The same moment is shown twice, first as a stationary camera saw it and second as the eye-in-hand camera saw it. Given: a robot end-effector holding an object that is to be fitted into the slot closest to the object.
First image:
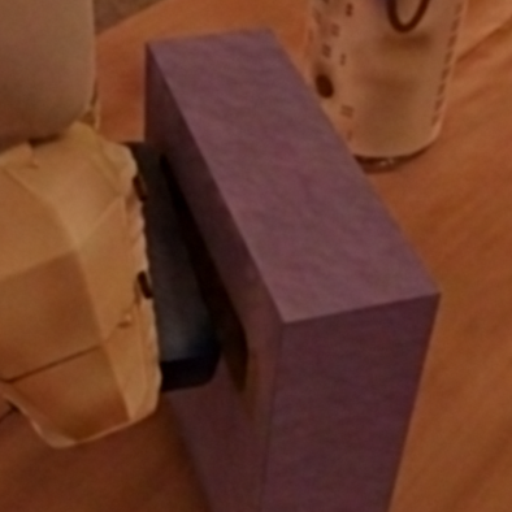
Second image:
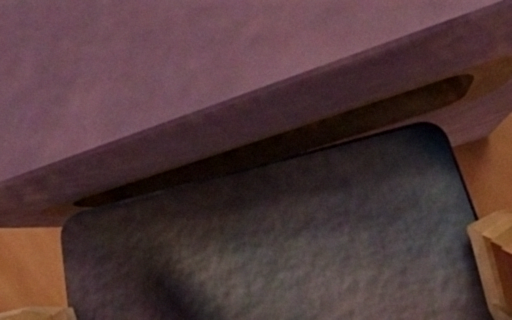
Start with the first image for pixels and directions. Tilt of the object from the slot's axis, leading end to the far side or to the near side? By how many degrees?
far side, 3.3°
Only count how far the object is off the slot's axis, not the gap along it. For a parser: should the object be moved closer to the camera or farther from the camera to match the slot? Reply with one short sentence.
It should be moved closer to the camera.
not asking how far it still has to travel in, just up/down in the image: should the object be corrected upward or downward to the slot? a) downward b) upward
a
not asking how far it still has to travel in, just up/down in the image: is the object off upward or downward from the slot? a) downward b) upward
b
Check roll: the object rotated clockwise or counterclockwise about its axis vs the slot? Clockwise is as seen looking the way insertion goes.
clockwise
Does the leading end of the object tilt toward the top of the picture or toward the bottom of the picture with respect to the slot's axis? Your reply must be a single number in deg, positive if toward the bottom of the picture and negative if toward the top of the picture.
3.1
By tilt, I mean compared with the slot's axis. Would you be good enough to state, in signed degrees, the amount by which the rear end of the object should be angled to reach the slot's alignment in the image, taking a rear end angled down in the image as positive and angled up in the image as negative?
+3.1°
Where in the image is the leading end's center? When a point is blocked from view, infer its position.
x=184, y=255
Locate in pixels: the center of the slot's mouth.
x=199, y=265
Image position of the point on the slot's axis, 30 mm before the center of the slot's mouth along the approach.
x=94, y=283
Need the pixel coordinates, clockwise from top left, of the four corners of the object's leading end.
x=154, y=139, x=226, y=352, x=216, y=383, x=147, y=173
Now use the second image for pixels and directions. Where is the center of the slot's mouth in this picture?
x=262, y=153
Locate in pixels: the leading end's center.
x=247, y=173
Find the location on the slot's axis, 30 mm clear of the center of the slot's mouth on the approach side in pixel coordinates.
x=299, y=295
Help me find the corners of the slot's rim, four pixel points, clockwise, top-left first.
x=60, y=205, x=479, y=67, x=462, y=101, x=122, y=208
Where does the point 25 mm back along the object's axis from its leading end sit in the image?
x=275, y=292
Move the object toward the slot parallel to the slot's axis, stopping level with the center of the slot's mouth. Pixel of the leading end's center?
x=243, y=158
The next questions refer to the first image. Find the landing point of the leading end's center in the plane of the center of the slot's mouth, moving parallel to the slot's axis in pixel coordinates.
x=195, y=253
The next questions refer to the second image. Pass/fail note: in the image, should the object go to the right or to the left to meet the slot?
To the right
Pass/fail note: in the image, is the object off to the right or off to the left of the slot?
Off to the left
